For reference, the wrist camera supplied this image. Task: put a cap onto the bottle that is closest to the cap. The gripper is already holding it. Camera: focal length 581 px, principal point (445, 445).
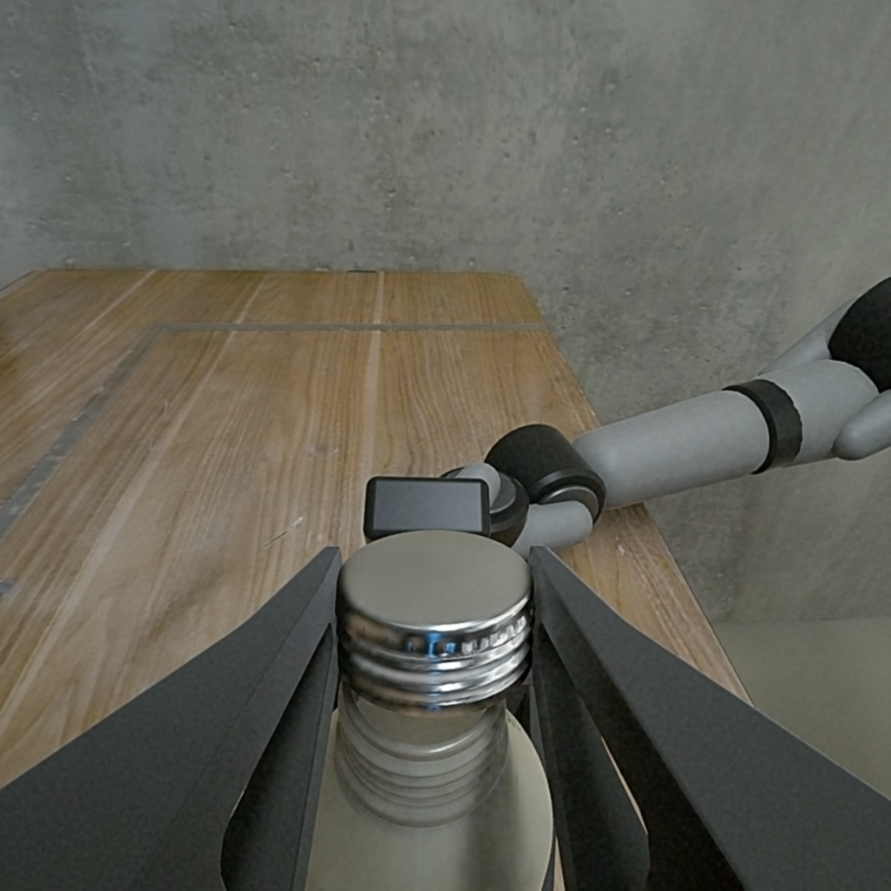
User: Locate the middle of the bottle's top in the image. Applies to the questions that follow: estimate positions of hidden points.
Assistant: (423, 673)
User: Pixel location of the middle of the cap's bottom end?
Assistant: (435, 646)
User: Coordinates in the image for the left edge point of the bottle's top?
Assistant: (341, 671)
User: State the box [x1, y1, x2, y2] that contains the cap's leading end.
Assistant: [336, 594, 532, 718]
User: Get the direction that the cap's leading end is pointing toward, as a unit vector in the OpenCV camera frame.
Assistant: [-0.01, 0.96, 0.29]
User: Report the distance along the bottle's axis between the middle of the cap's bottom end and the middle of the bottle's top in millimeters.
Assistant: 7.4 mm
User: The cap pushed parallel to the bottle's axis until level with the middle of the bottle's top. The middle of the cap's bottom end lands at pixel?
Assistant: (434, 669)
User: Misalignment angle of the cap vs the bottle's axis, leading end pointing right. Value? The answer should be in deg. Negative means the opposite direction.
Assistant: 1
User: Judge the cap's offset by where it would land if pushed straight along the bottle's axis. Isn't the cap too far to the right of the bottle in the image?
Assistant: Yes
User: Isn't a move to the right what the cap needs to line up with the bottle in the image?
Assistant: No
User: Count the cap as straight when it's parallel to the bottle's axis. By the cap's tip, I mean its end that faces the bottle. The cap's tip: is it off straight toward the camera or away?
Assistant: Toward, by 17°.
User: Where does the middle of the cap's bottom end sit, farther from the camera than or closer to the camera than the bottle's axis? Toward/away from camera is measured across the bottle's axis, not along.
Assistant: Farther
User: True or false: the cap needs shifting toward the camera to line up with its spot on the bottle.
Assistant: True
